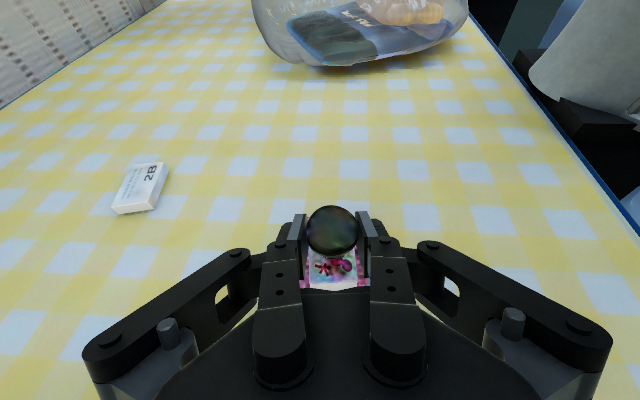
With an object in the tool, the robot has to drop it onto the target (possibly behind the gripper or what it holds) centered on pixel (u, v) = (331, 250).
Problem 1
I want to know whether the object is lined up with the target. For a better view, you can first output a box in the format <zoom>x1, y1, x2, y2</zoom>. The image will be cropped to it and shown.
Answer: <zoom>280, 180, 410, 310</zoom>
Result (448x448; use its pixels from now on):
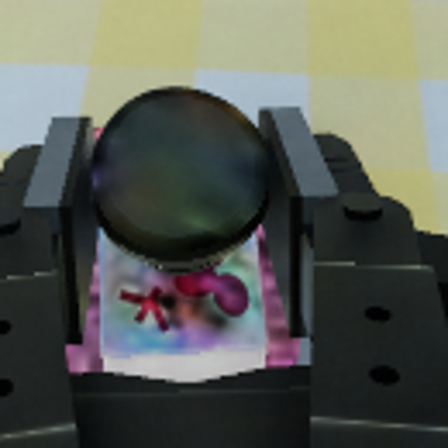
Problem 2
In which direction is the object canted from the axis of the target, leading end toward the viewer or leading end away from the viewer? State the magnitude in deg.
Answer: 11° away
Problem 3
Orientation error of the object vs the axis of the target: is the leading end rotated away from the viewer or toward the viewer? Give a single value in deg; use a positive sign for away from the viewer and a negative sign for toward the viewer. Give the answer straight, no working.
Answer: 11
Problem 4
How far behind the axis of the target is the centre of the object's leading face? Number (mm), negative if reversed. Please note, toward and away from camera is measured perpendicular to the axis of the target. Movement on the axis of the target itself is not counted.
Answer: 2
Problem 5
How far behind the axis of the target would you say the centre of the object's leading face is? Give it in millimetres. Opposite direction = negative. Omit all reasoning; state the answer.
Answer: 2
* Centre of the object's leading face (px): (178, 221)
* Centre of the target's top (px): (177, 244)
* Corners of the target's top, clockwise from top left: (98, 156), (245, 147), (271, 347), (99, 356)
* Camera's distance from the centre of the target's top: 17.8 cm
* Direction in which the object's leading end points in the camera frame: [0.05, 0.48, 0.88]
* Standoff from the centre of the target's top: 5 mm
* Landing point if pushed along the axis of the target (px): (178, 235)
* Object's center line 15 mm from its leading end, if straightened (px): (176, 178)
